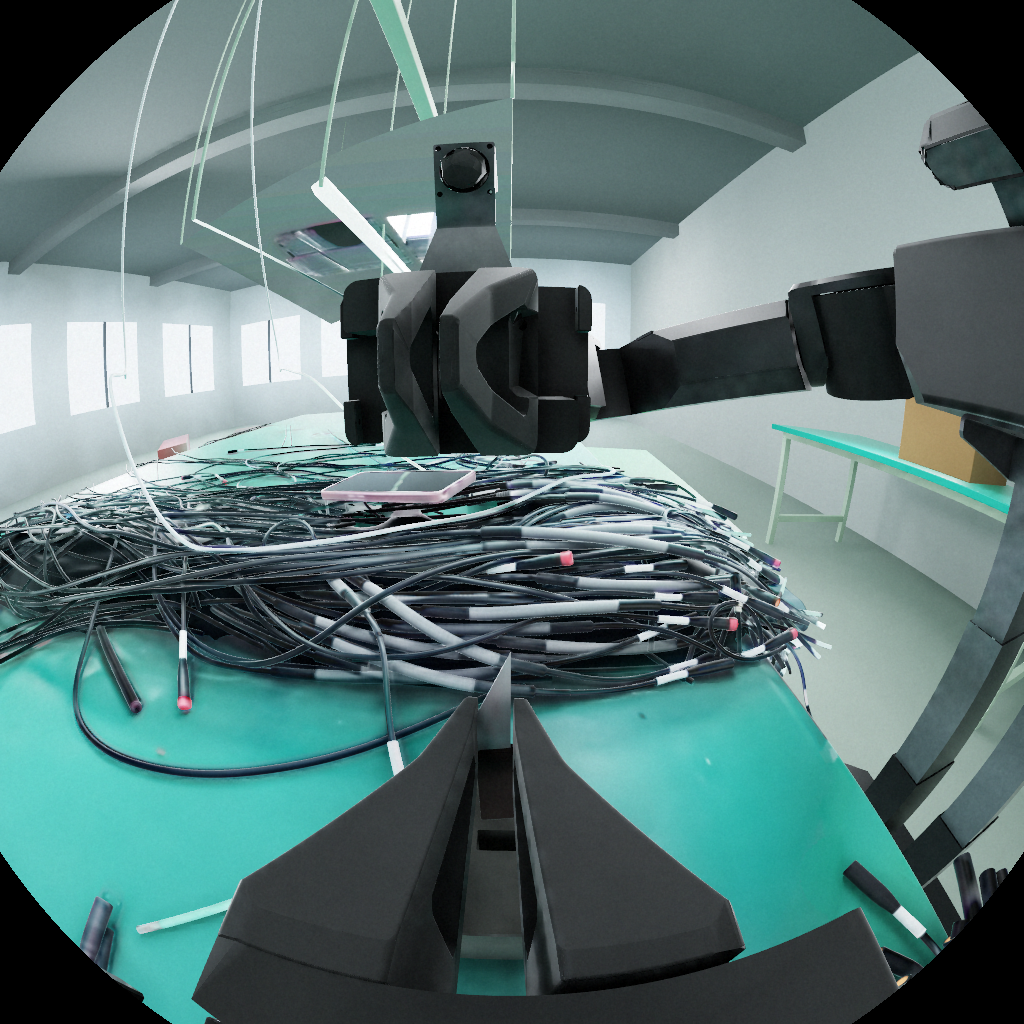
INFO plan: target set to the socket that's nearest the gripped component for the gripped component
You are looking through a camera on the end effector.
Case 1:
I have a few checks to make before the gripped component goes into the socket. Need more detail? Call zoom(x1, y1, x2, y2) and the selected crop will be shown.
zoom(400, 720, 560, 880)
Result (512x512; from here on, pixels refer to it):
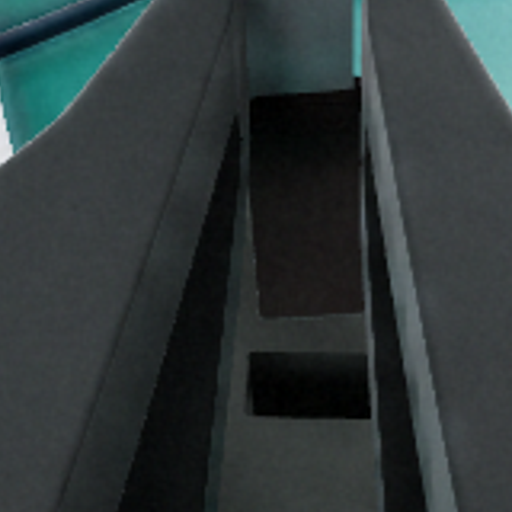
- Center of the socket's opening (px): (319, 385)
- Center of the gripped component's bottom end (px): (314, 305)
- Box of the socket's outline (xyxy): [243, 351, 394, 418]
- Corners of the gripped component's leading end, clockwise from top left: (257, 293), (366, 285), (371, 317), (260, 325)
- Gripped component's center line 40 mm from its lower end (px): (305, 32)
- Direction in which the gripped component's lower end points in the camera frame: [0.00, 0.96, 0.28]

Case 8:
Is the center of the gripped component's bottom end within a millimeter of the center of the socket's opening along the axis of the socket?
No
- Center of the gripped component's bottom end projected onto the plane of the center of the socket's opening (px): (315, 352)
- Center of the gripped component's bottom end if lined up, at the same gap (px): (318, 340)

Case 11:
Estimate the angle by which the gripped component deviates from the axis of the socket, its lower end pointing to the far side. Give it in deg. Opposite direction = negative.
-3

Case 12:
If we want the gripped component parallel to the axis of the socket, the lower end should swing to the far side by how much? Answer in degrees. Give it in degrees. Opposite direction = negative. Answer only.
3

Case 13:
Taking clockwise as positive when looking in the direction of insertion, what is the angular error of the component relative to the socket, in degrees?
-6°

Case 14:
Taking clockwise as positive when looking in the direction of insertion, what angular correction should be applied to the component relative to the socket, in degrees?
6°

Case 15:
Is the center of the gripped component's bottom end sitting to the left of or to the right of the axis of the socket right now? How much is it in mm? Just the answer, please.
Left, 0.3 mm

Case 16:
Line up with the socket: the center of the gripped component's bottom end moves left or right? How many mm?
Right, 0.3 mm

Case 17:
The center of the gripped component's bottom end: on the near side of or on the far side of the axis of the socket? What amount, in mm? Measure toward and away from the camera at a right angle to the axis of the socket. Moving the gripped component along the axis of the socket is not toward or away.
Far side, 4.1 mm

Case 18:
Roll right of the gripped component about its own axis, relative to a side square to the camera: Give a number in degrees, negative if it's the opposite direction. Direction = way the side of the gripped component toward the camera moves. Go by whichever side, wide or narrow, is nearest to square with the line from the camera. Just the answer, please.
4
